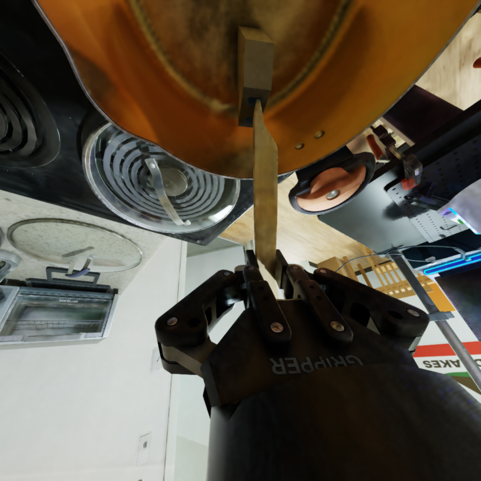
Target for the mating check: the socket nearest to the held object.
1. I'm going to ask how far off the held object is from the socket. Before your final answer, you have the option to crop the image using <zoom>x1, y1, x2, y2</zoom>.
<zoom>210, 70, 310, 170</zoom>
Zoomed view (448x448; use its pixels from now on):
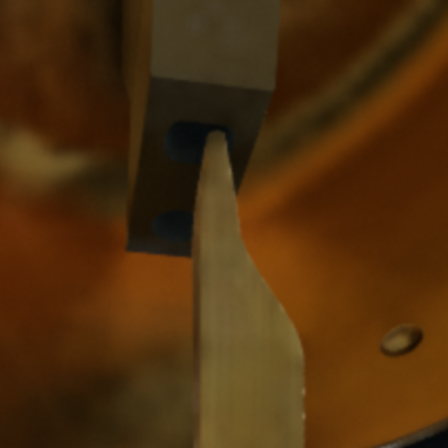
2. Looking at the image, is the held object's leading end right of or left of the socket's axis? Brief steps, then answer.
Leading end at (215, 138), socket at (198, 143)
Gap along the axis ≈ 1.4 mm
Pushed straight in, it lands at (215, 130)
Its miss has a component of 16.1 px right
Scale that way ≈ 4.93 px/mm
Offset = 16.1 / 4.93 = 3.3 mm
=> right
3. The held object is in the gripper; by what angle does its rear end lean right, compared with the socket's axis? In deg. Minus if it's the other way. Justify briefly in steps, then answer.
Leading end at (215, 138)
50 mm back along its center line: (216, 388)
If it were straight, that would be at (201, 397)
The difference has a component of 13.7 px right
At about 4.9 px/mm, that's 13.7 / 4.9 = 2.8 mm
Its rear end leans asin(2.8 / 50) = 3° that way, so its leading end points left
=> +3
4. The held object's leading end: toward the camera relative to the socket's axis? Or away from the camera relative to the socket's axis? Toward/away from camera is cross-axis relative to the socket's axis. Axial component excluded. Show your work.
Leading end at (215, 138), socket at (198, 143)
Gap along the axis ≈ 1.4 mm
Pushed straight in, it lands at (215, 130)
Its miss has a component of 13.4 px toward the camera
Scale that way ≈ 3.51 px/mm
Offset = 13.4 / 3.51 = 3.8 mm
=> toward
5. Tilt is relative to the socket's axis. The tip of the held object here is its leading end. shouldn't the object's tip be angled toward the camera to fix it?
yes
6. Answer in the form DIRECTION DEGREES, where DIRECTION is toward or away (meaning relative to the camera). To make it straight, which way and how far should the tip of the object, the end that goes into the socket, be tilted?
toward 5
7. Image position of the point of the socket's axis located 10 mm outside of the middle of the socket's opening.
(196, 195)
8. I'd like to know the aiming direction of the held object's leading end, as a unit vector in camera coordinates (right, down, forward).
[-0.01, -1.00, -0.01]
